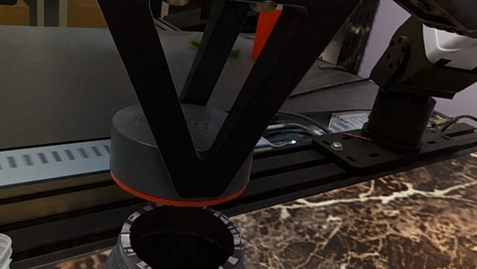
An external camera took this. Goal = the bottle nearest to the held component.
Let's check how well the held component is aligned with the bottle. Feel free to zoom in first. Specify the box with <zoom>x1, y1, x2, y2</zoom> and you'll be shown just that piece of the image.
<zoom>80, 29, 320, 269</zoom>
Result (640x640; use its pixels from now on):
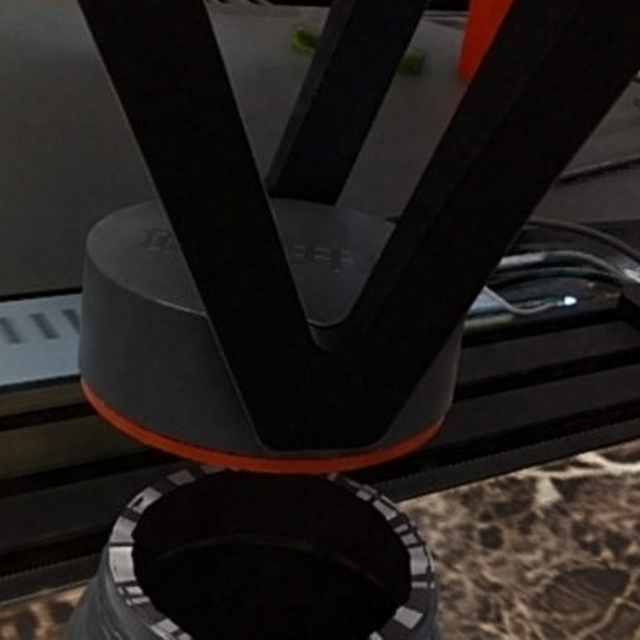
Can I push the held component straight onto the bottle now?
Not yet. Swing the held component's rear end 4.6° towards the camera, pivoting on its lower end. Shift the held component 4.5 mm right and 14.5 mm towards the camera. Then guide it straight on.
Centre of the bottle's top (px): (276, 551)
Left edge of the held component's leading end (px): (85, 360)
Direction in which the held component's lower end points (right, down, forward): [-0.15, 0.93, 0.34]
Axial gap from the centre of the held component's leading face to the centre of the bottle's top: 17.1 mm
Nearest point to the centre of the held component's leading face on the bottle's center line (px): (292, 444)
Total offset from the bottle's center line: 15.2 mm
